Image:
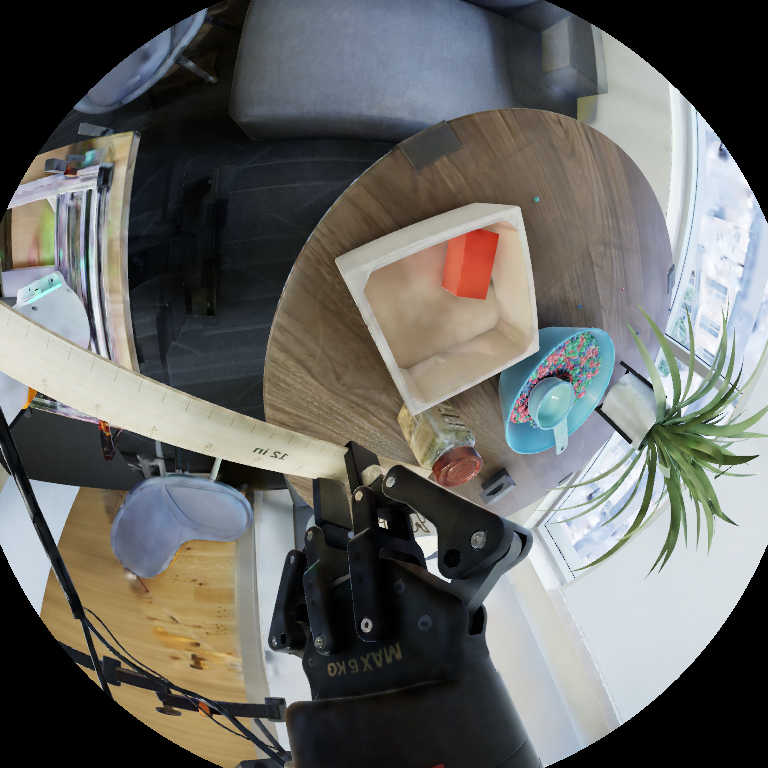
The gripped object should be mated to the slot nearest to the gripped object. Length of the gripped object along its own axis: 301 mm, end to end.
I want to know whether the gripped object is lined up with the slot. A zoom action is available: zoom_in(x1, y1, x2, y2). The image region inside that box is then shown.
zoom_in(380, 410, 520, 550)
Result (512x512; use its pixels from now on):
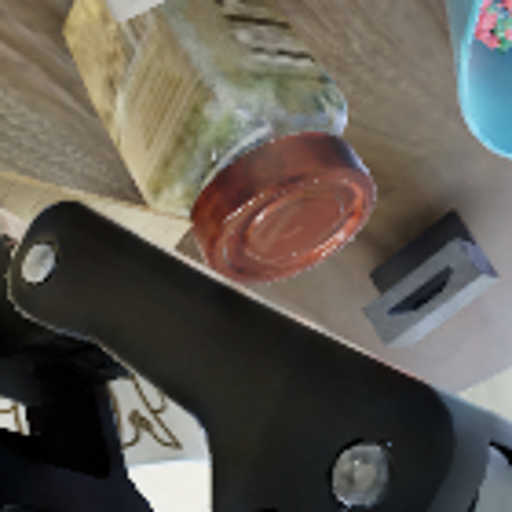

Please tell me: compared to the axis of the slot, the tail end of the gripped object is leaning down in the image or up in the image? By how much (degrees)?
Hard to tell from this view: somewhere between 10 degrees up and 38 degrees down. I'd look again from closer, or from another side.

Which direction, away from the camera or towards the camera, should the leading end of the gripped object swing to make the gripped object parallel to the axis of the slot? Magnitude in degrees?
Can't tell exactly from this view: probably between 40 degrees towards and 8 degrees away. I'd look again from closer, or from another side.
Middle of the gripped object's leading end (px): [143, 261]
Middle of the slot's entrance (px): [422, 295]
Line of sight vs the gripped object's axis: 29 degrees
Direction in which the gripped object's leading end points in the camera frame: [0.59, 0.35, 0.73]

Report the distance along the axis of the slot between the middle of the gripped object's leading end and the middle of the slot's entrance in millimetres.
Unclear from nearly end-on: roughly 233 to 280 mm. A side view would help.
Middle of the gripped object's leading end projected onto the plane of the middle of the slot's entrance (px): [418, 295]
